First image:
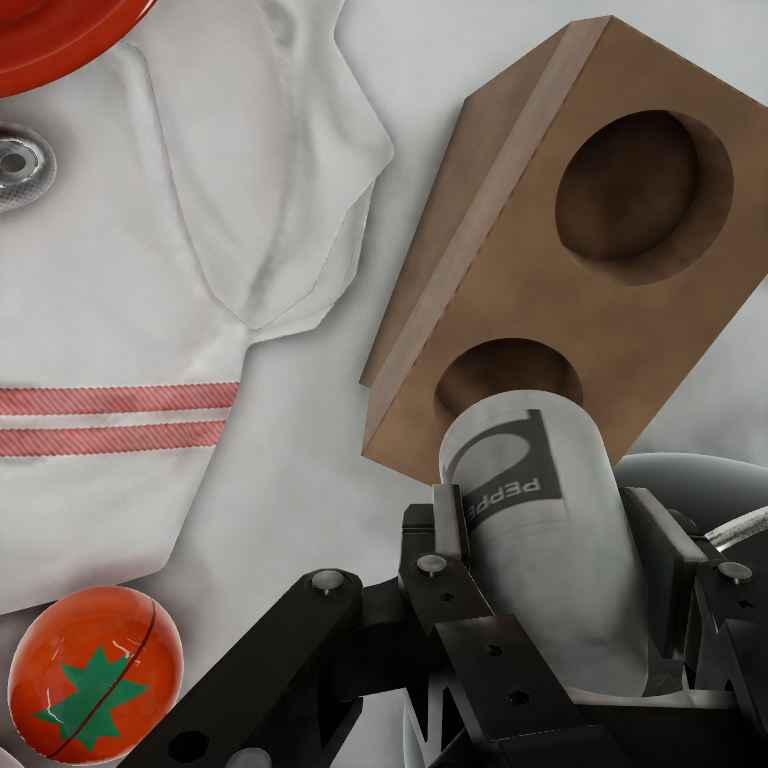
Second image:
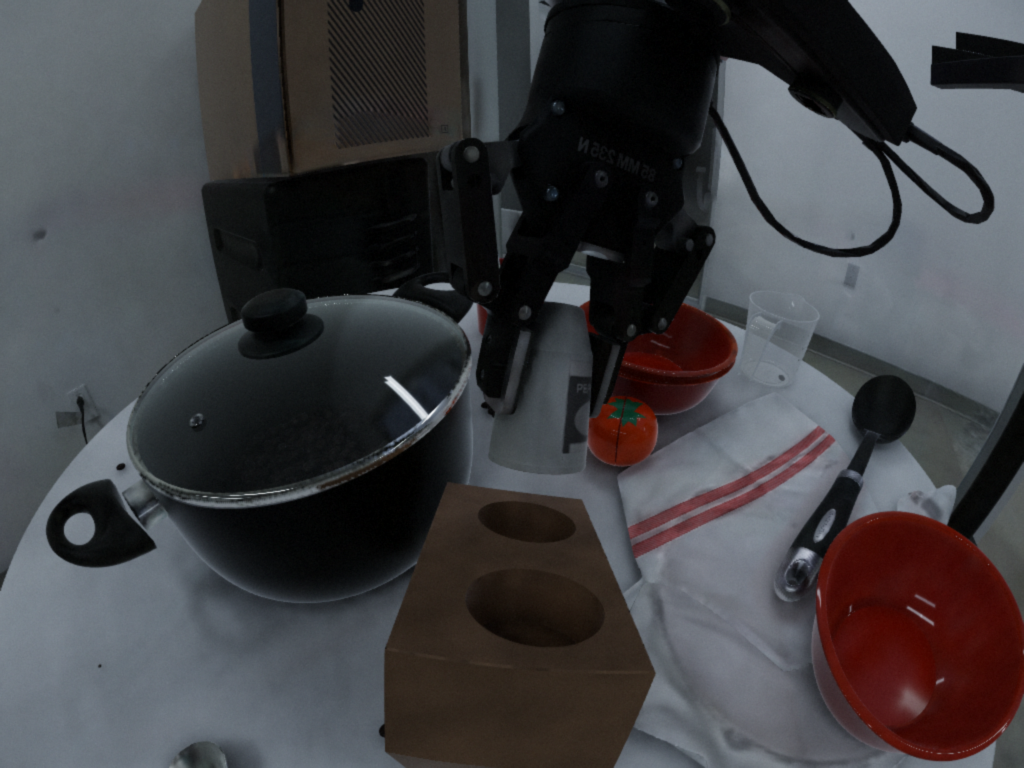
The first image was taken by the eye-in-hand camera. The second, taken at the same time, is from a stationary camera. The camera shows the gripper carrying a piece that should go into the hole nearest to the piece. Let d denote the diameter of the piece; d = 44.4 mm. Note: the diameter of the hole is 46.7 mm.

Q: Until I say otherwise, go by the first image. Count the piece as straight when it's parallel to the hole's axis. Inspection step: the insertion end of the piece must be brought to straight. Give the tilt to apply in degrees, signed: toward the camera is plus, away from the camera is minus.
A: -4°
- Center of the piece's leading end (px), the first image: (519, 458)
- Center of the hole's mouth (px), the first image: (507, 406)
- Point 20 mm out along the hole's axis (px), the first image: (515, 439)
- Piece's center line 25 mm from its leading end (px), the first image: (534, 520)
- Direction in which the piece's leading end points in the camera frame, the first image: [0.04, -0.51, 0.86]
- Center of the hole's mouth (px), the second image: (527, 520)
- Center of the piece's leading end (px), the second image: (536, 461)
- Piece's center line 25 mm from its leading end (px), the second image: (543, 407)
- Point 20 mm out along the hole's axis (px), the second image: (533, 480)
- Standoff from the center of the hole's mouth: 2.94 cm
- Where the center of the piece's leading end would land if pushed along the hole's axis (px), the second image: (527, 520)
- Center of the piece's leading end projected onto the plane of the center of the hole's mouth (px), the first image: (507, 406)
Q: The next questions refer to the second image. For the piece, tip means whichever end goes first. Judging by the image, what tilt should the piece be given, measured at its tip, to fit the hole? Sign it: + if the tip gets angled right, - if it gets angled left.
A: -2°
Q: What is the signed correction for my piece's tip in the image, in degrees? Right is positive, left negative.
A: -2°
